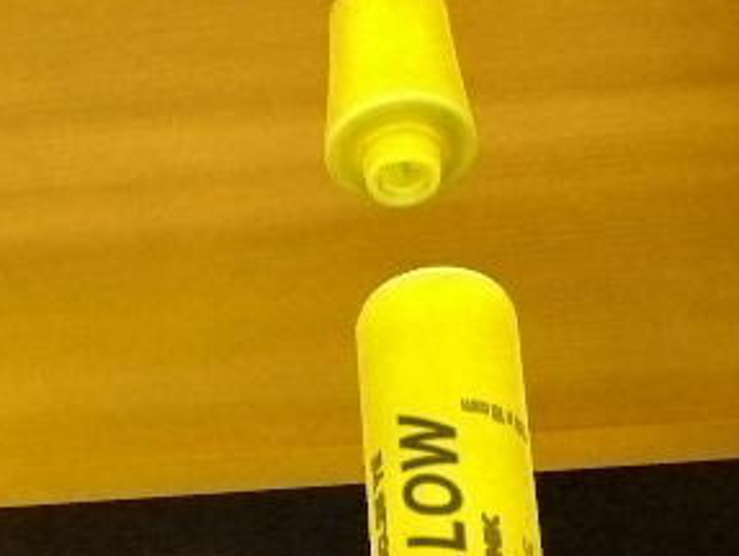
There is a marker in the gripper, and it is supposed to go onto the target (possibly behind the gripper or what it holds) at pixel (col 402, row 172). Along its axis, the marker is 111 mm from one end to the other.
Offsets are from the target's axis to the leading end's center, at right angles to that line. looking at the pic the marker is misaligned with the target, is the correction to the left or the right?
to the left
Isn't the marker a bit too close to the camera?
No
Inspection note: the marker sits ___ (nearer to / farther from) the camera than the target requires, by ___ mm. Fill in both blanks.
Farther from, 2.6 mm
